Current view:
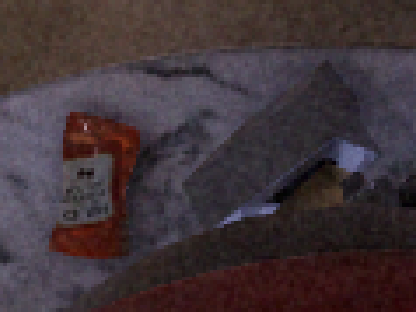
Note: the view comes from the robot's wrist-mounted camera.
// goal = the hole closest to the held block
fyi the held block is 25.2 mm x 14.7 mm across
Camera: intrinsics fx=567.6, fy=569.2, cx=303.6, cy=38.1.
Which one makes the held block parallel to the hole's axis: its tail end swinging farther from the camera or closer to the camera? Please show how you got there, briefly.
If it were straight, the held block would be seen about 77° from end-on
It's seen about 60° from end-on
Its tail end leans 77 - 60 = 17° closer to the camera, so its leading end points farther from the camera
=> Farther
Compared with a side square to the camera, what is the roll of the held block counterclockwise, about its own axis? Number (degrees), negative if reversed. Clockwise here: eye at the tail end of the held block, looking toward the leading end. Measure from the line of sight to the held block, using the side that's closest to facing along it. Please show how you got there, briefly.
Across its leading end, its midline runs from [284, 217] to [339, 166]
Square to the camera, that would run from [277, 212] to [345, 172]
So it's rolled about 22° counterclockwise
=> 22
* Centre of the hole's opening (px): [300, 182]
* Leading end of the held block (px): [311, 192]
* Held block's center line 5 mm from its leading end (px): [318, 204]
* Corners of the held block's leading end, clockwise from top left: [270, 212], [327, 160], [351, 172], [297, 221]
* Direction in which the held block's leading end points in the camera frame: [-0.43, -0.59, 0.68]
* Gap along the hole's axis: 4.7 mm
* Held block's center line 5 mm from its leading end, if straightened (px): [319, 205]
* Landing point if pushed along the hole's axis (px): [304, 179]
